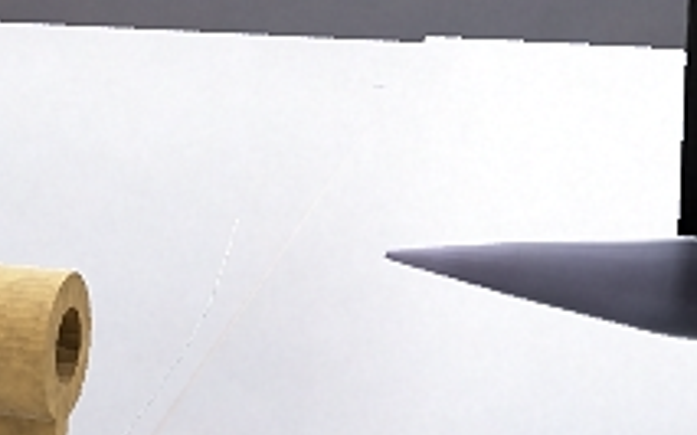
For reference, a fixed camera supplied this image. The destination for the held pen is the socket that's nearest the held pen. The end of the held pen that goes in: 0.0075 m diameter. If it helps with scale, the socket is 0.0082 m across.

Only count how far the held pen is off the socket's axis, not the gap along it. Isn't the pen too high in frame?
Yes

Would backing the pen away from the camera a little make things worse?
No

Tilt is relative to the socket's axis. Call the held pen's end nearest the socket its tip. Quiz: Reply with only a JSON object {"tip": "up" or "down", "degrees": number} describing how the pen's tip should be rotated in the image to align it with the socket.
{"tip": "down", "degrees": 2}

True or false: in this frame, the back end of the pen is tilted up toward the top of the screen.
False
